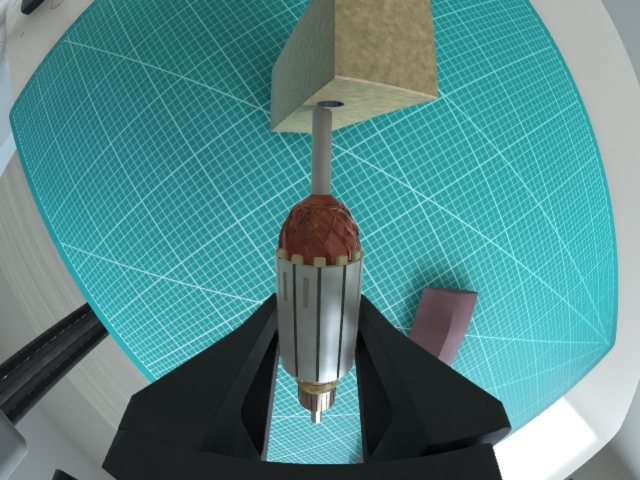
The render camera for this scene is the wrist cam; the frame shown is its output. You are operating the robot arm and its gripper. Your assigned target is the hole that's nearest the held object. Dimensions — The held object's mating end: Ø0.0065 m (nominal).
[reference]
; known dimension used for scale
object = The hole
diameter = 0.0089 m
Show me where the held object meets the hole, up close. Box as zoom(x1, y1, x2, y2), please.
zoom(270, 70, 400, 200)
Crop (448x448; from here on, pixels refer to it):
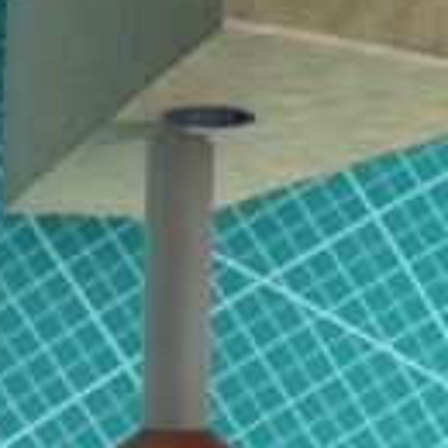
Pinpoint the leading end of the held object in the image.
(180, 136)
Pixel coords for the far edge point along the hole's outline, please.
(207, 128)
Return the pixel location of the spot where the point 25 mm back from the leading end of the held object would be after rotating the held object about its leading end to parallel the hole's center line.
(176, 391)
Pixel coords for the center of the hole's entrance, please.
(208, 117)
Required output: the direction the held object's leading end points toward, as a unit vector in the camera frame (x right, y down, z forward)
[0.02, -0.96, -0.28]
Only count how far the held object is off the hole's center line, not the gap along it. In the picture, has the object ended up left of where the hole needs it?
Yes
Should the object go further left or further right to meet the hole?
right
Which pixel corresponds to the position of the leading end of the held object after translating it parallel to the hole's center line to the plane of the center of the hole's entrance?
(180, 121)
